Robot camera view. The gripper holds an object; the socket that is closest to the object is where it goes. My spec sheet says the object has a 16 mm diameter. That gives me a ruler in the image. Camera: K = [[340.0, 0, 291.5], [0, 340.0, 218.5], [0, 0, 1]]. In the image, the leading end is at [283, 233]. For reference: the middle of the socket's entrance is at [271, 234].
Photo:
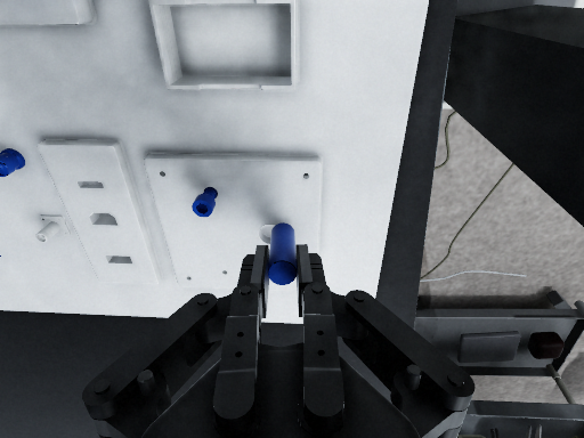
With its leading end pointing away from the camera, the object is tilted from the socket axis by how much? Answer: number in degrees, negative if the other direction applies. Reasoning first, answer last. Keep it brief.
Leading end at [283, 233]
30 mm back along its center line: [282, 255]
If it were straight, that would be at [278, 262]
The difference has a component of 7.0 px nearer to the camera
At about 1.26 px/mm, that's 7.0 / 1.26 = 5.6 mm
Its rear end leans asin(5.6 / 30) = 11° that way, so its leading end points further from the camera
=> 11
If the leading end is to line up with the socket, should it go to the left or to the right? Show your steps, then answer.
Leading end at [283, 233], socket at [271, 234]
Gap along the axis ≈ 3.3 mm
Pushed straight in, it lands at [283, 230]
Its miss has a component of 11.3 px to the right
Scale that way ≈ 1.45 px/mm
Offset = 11.3 / 1.45 = 7.8 mm
=> left
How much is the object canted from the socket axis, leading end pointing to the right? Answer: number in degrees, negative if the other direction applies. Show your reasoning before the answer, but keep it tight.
Leading end at [283, 233]
30 mm back along its center line: [282, 255]
If it were straight, that would be at [278, 262]
The difference has a component of 2.6 px to the right
At about 1.67 px/mm, that's 2.6 / 1.67 = 1.6 mm
Its rear end leans asin(1.6 / 30) = 3° that way, so its leading end points to the left
=> -3
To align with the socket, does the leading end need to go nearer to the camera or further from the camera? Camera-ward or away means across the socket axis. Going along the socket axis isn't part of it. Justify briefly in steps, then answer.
Leading end at [283, 233], socket at [271, 234]
Gap along the axis ≈ 3.3 mm
Pushed straight in, it lands at [283, 230]
Its miss has a component of 6.2 px nearer to the camera
Scale that way ≈ 1.16 px/mm
Offset = 6.2 / 1.16 = 5.3 mm
=> further
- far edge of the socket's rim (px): [269, 244]
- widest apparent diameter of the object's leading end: 24 px
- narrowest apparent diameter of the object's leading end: 21 px
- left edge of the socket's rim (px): [258, 232]
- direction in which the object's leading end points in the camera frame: [-0.02, -0.41, 0.91]
